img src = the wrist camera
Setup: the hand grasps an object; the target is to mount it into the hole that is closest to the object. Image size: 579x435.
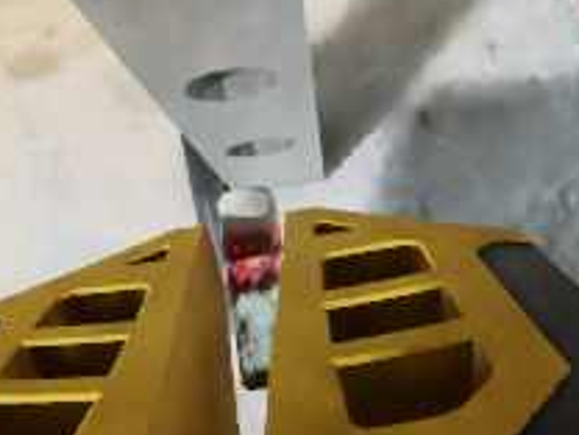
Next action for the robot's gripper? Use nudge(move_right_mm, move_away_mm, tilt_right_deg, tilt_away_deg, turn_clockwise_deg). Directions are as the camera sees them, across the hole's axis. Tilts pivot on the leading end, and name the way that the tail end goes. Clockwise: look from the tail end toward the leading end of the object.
nudge(0.1, -3.8, 0, 5, 0)
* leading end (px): (246, 193)
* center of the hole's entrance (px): (231, 85)
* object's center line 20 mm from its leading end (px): (264, 329)
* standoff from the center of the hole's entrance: 15 mm
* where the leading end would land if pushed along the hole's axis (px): (232, 93)
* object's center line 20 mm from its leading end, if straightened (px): (266, 329)
